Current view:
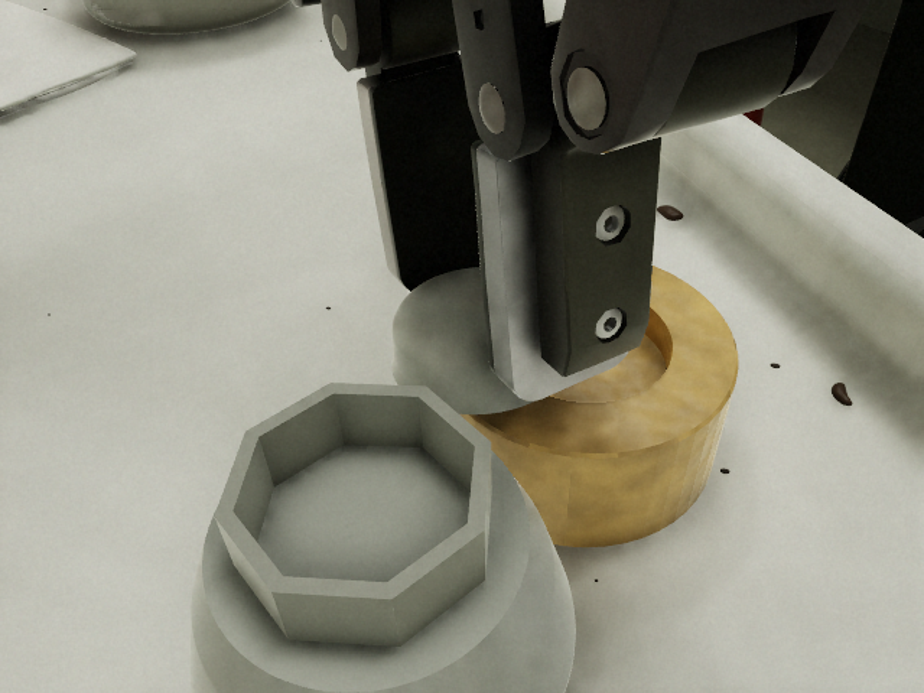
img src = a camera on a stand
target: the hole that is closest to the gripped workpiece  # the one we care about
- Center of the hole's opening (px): (583, 338)
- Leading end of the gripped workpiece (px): (480, 356)
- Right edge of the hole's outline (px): (672, 342)
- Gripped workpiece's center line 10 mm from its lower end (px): (476, 305)
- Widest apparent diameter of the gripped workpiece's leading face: 180 px
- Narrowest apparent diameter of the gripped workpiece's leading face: 106 px
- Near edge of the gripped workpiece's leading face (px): (472, 414)
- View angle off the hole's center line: 48 deg
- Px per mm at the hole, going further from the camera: 3.8
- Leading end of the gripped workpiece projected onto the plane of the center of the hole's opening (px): (481, 375)
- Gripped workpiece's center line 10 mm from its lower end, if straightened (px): (479, 310)
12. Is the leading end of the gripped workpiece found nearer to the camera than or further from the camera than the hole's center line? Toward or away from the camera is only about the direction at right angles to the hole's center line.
Nearer
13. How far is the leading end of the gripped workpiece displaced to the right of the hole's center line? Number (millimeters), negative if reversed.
-17.4
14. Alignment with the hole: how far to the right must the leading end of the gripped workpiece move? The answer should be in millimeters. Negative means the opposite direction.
17.4
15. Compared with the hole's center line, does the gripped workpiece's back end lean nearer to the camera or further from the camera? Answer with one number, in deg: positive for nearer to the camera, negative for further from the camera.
-7
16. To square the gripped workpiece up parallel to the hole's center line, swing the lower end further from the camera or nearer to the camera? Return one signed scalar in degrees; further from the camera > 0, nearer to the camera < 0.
7
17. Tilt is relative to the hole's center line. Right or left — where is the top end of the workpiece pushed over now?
It is pushed over to the left.
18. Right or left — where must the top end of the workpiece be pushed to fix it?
It must be pushed to the right.
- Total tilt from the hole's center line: 8 deg
